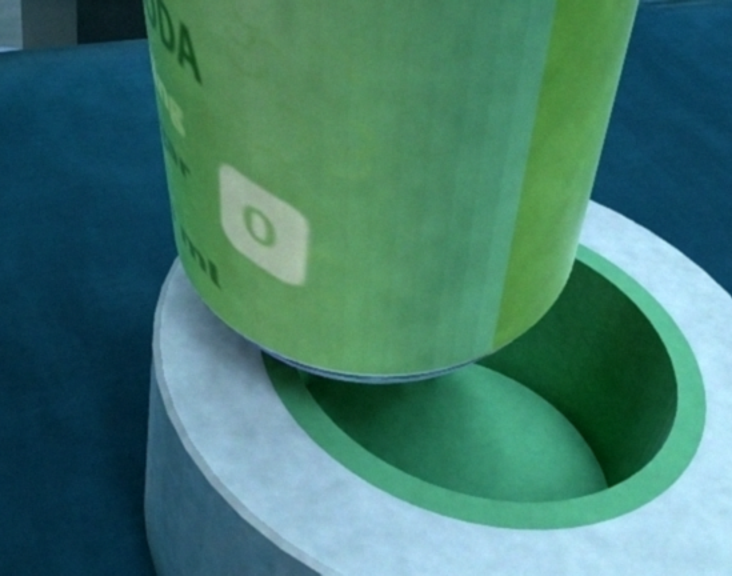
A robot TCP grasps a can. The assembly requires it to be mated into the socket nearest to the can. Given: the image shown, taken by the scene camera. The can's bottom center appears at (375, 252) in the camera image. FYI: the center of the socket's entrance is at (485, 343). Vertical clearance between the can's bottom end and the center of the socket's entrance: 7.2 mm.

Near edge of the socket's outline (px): (456, 492)
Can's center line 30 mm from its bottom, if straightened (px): (414, 72)

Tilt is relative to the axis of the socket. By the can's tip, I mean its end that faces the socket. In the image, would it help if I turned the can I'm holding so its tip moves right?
No

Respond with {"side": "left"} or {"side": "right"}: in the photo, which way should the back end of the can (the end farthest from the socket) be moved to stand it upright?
{"side": "right"}
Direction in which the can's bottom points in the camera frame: [-0.05, 0.68, 0.73]

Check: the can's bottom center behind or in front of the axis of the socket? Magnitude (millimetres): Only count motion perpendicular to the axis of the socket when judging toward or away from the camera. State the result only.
Behind, 5 mm

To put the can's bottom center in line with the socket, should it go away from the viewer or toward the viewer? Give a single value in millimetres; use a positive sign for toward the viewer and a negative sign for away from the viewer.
5

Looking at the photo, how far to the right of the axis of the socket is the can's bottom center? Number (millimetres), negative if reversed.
-19

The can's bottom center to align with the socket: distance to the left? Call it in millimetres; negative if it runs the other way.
-19
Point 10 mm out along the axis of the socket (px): (502, 292)

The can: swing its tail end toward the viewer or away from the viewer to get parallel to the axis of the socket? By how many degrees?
Away, 8.2 deg
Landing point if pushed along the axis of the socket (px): (367, 289)
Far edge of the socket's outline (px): (507, 230)
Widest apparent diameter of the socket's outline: 400 px
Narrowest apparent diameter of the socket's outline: 264 px
